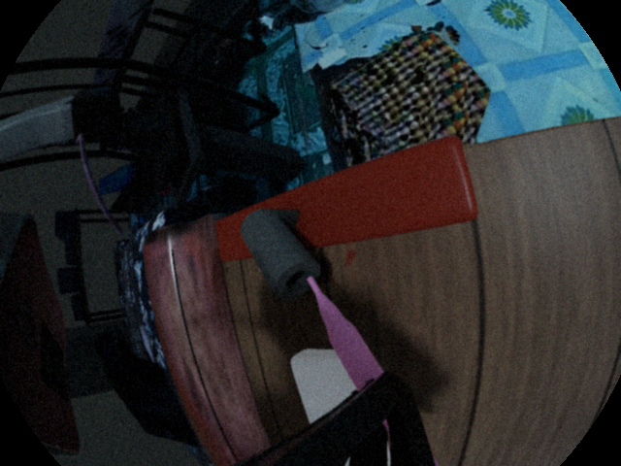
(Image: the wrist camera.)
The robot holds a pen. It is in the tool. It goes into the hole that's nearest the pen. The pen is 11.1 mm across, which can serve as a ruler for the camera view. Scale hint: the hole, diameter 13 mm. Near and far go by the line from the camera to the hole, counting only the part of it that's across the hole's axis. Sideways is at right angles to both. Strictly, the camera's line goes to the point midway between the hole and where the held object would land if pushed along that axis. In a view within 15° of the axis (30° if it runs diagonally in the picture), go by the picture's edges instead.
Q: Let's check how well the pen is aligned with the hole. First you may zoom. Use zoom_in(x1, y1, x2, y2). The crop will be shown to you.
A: zoom_in(250, 230, 380, 360)
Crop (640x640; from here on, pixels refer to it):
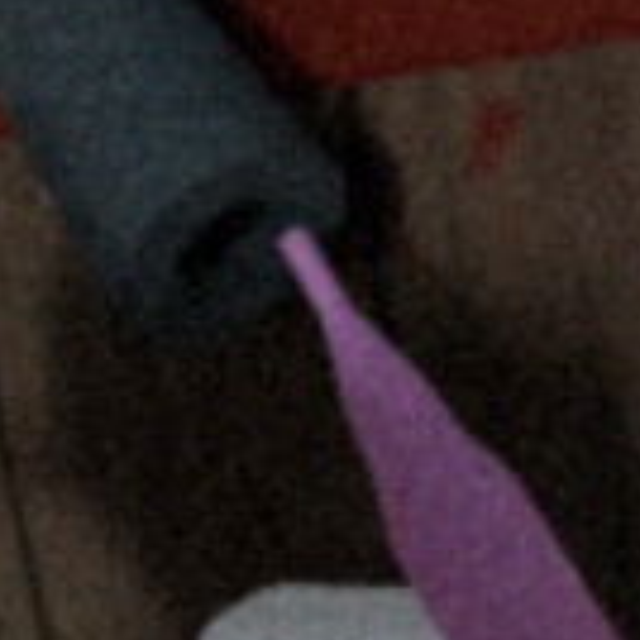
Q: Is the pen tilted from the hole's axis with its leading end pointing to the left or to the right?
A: right
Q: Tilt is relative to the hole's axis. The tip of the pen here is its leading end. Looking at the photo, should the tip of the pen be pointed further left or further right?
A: It should be pointed further left.
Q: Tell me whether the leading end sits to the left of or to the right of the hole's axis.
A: right
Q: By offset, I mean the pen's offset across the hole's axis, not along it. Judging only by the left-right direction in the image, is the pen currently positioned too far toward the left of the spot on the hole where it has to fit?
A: No
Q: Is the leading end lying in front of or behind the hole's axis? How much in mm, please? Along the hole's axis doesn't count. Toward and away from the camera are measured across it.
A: in front, 2 mm
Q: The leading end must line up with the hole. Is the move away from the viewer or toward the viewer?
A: away
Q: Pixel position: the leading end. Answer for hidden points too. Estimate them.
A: [293, 238]
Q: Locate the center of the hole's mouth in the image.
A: [235, 250]
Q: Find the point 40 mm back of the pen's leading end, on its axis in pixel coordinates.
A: [515, 619]
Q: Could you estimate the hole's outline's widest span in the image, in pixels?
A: 137 px
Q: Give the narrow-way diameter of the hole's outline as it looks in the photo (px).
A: 77 px
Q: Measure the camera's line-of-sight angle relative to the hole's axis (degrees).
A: 56°
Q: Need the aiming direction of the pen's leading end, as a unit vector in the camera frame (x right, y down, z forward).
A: [-0.41, -0.62, 0.67]
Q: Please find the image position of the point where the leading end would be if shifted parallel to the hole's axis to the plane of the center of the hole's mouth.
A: [269, 207]
